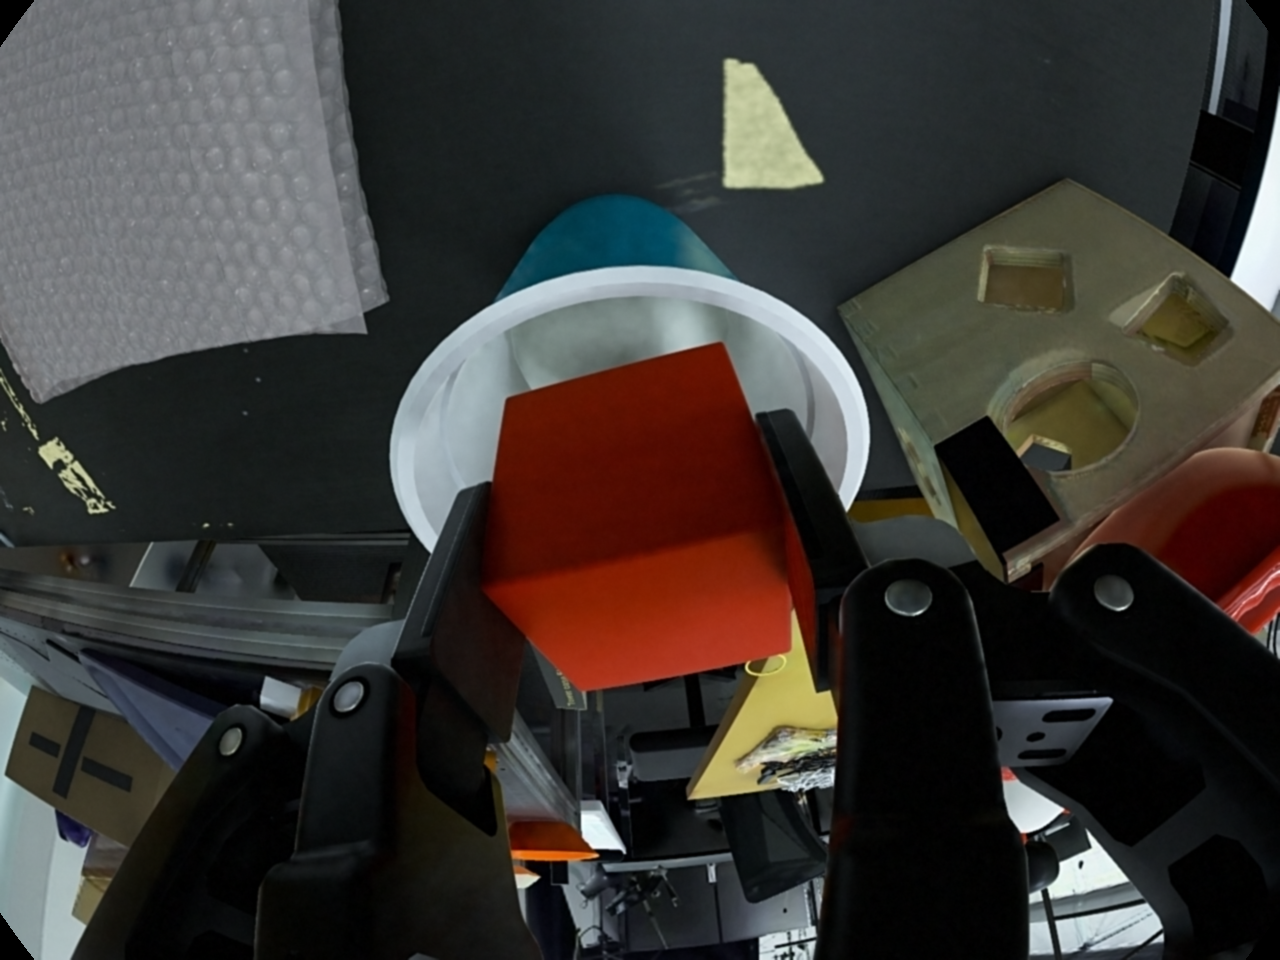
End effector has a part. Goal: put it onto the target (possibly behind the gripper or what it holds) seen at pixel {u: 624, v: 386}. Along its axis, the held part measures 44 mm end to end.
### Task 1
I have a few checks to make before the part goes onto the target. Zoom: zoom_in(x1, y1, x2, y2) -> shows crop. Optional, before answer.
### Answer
zoom_in(310, 280, 760, 730)
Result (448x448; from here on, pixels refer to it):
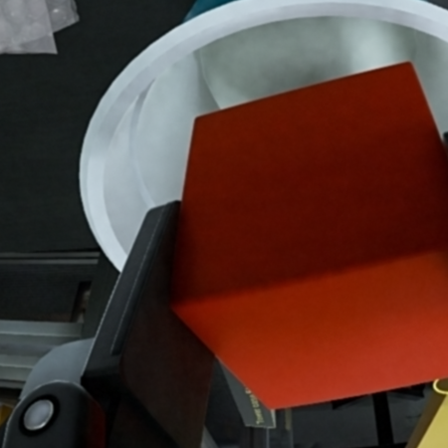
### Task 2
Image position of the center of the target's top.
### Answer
[313, 106]
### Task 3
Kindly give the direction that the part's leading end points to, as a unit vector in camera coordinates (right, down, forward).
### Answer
[-0.08, -0.72, 0.69]
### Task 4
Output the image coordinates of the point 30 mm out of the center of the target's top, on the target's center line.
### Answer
[320, 184]
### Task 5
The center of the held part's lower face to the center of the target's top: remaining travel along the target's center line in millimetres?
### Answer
29.0 mm
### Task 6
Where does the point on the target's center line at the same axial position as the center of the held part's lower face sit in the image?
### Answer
[320, 181]
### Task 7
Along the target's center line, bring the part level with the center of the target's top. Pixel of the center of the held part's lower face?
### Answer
[319, 92]
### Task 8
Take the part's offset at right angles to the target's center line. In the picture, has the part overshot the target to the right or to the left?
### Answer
It has overshot to the right.
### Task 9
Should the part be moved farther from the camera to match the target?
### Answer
Yes
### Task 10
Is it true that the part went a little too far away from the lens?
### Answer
No
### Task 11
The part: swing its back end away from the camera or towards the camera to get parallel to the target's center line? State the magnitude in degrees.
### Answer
1° towards
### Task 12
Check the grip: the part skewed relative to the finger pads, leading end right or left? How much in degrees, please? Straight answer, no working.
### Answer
1° left
